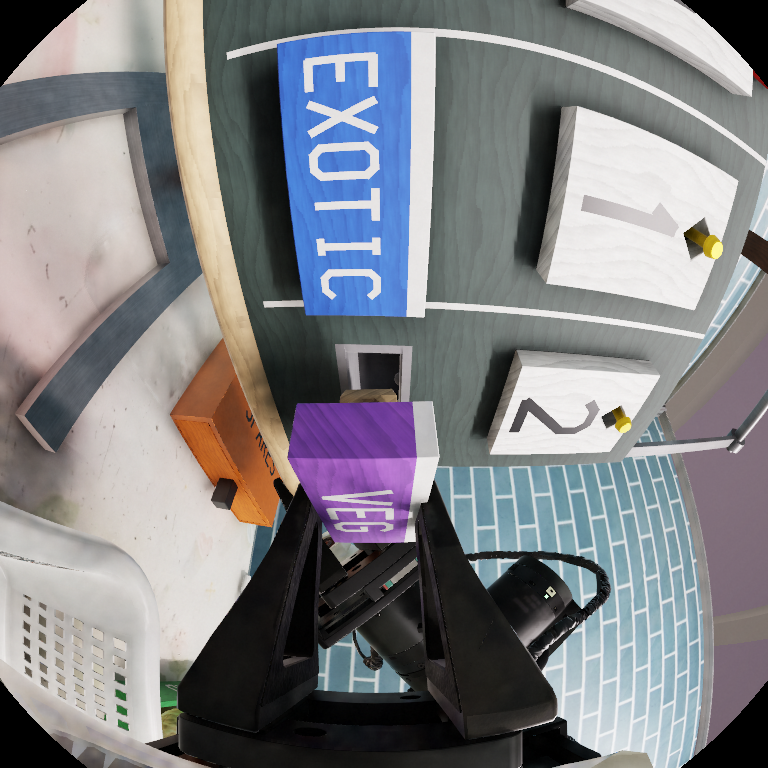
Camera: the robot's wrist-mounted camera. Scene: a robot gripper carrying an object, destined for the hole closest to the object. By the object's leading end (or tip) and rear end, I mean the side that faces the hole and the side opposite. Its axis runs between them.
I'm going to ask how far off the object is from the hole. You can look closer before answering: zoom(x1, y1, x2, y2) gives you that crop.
zoom(180, 270, 450, 540)
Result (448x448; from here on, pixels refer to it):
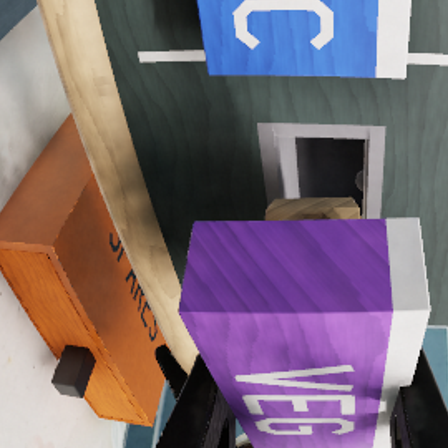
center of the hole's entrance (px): (323, 205)
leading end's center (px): (317, 251)
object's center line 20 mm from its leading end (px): (316, 331)
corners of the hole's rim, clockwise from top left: (275, 137), (367, 140), (363, 262), (288, 258)
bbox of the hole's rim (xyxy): [275, 137, 367, 262]
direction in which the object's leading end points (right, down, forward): [-0.01, -0.75, 0.66]
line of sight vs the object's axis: 55 degrees
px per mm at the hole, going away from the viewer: 2.9
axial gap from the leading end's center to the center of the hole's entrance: 16.2 mm
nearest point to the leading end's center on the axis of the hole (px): (317, 256)
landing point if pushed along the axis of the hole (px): (323, 200)
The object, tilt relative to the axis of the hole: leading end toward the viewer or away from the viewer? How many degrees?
5 degrees toward
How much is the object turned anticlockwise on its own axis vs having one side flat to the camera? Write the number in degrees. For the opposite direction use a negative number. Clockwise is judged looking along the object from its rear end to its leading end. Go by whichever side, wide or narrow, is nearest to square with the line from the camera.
3
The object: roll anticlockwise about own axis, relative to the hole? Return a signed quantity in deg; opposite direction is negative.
0
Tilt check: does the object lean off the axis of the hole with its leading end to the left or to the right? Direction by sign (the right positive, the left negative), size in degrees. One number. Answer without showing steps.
-5
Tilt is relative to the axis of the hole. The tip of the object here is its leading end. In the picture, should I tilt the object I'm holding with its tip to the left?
No
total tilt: 7 degrees
